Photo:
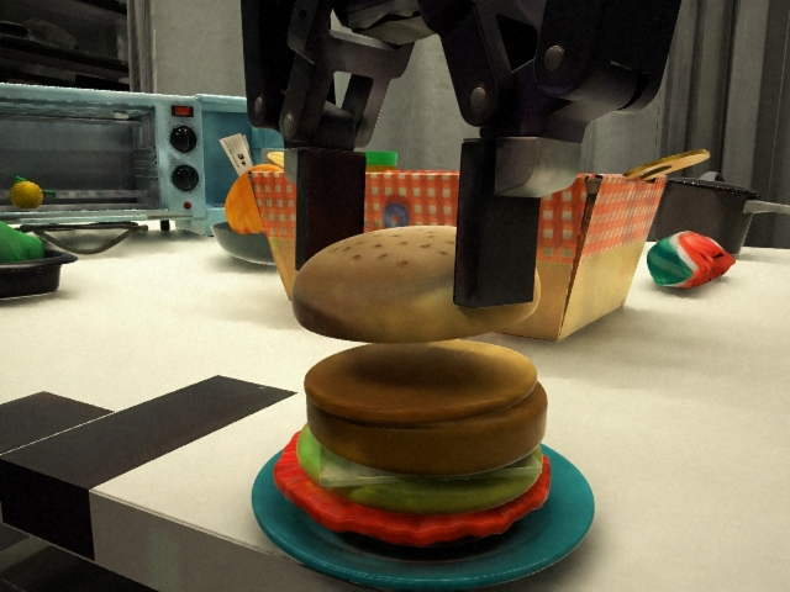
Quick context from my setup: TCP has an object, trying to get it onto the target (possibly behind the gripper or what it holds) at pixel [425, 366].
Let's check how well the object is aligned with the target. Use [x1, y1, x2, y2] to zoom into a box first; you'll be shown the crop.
[200, 100, 650, 550]
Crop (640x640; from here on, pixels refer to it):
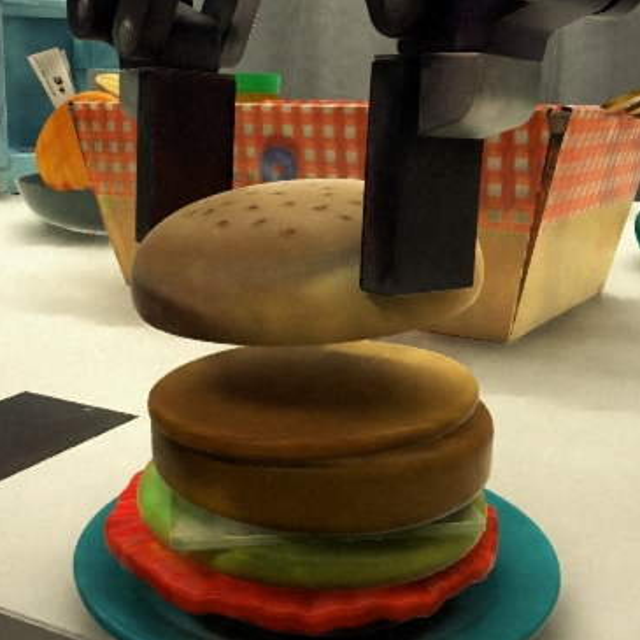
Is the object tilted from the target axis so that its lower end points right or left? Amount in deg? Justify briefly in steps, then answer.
Lower end at (307, 294)
20 mm back along its center line: (301, 194)
If it were straight, that would be at (308, 193)
The difference has a component of 7.1 px left
At about 5.16 px/mm, that's 7.1 / 5.16 = 1.4 mm
Its back end leans asin(1.4 / 20) = 4° that way, so its lower end points right
Final answer: right, 4°
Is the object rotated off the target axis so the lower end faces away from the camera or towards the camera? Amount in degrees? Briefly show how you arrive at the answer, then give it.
If it were straight, the object would be seen about 78° from end-on
It's seen about 74° from end-on
Its back end leans 78 - 74 = 4° towards the camera, so its lower end points away from the camera
Final answer: away, 4°
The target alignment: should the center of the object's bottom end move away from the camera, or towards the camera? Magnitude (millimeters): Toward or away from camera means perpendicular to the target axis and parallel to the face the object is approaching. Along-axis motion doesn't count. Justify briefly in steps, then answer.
Lower end at (307, 294), target at (320, 379)
Gap along the axis ≈ 16.5 mm
Pushed straight on, it lands at (305, 374)
Its miss has a component of 5.3 px away from the camera
Scale that way ≈ 1.47 px/mm
Offset = 5.3 / 1.47 = 3.6 mm
Final answer: towards, 3.6 mm
